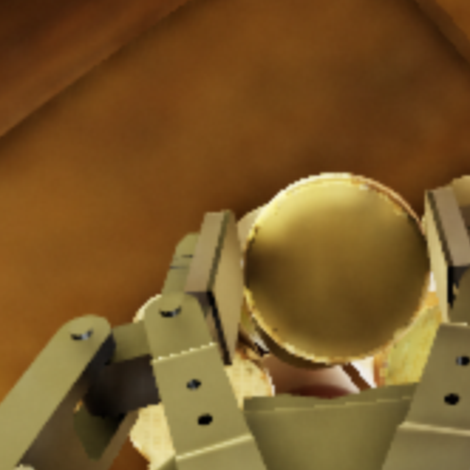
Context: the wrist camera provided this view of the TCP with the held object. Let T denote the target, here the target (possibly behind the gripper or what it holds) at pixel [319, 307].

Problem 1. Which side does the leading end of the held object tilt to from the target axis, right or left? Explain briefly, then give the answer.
Leading end at (337, 267)
10 mm back along its center line: (336, 272)
If it were straight, that would be at (346, 275)
The difference has a component of 10.2 px left
At about 3.75 px/mm, that's 10.2 / 3.75 = 2.7 mm
Its back end leans asin(2.7 / 10) = 16° that way, so its leading end points right
Answer: Right

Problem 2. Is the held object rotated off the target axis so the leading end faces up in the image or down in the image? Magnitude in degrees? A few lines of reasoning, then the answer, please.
Leading end at (337, 267)
10 mm back along its center line: (336, 272)
If it were straight, that would be at (346, 275)
The difference has a component of 2.6 px up in the image
At about 3.74 px/mm, that's 2.6 / 3.74 = 0.7 mm
Its back end leans asin(0.7 / 10) = 4° that way, so its leading end points down in the image
Answer: Down, 4°

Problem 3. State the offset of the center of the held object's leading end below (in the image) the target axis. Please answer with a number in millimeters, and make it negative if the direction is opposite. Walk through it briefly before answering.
Leading end at (337, 267), target at (319, 307)
Gap along the axis ≈ 32.3 mm
Pushed straight on, it lands at (312, 245)
Its miss has a component of 61.8 px up in the image
Scale that way ≈ 3.05 px/mm
Offset = 61.8 / 3.05 = 20.3 mm
Answer: -20.3

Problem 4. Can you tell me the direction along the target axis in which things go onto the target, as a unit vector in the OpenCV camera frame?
[-0.22, -0.03, 0.98]

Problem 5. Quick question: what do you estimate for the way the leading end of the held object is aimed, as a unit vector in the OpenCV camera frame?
[0.06, 0.05, 1.00]

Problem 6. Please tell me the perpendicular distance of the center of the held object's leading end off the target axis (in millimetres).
20.4 mm
